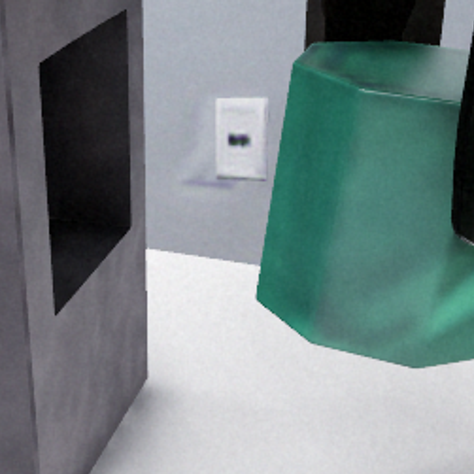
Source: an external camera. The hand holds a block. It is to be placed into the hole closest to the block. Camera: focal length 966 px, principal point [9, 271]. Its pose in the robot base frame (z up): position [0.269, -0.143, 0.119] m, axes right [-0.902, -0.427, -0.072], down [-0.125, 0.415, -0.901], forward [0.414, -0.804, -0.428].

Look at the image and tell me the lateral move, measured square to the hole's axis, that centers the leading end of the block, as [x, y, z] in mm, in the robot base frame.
[0.0, 2.9, 1.3]
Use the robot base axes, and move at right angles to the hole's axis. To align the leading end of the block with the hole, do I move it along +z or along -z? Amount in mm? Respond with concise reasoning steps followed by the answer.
Move down in the image ≈ -0.2 mm, along [0.00, 0.35, -0.94]
Move farther from the camera ≈ -3.2 mm, along [0.00, -0.94, -0.35]
z: -0.2 × -0.94 + -3.2 × -0.35 = 1.3 mm
Answer: 1.3 mm +z
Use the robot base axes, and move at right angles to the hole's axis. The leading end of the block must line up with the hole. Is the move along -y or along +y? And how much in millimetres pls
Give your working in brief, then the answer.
Move down in the image ≈ -0.2 mm, along [0.00, 0.35, -0.94]
Move farther from the camera ≈ -3.2 mm, along [0.00, -0.94, -0.35]
y: -0.2 × 0.35 + -3.2 × -0.94 = 2.9 mm
Answer: 2.9 mm +y
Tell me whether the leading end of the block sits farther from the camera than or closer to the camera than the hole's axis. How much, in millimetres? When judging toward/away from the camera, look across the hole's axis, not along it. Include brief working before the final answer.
Leading end at [282, 173], hole at [91, 157]
Gap along the axis ≈ 32.2 mm
Pushed straight in, it lands at [98, 158]
Its miss has a component of 6.3 px farther from the camera
Scale that way ≈ 1.96 px/mm
Offset = 6.3 / 1.96 = 3.2 mm
Answer: 3.2 mm farther
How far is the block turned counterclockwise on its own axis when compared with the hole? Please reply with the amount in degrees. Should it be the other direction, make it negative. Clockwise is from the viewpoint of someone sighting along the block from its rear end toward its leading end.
-3
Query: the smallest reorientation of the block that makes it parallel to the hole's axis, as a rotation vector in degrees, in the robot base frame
[0, 5, 1]
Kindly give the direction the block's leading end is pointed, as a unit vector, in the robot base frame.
[1.00, -0.02, 0.10]
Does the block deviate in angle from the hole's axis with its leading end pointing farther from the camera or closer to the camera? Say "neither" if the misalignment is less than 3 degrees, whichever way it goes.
neither
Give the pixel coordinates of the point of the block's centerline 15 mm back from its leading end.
[377, 190]
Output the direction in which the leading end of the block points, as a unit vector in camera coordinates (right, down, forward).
[-0.90, -0.22, 0.38]
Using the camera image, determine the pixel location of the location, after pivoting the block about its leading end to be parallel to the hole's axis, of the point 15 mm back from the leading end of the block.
[379, 181]
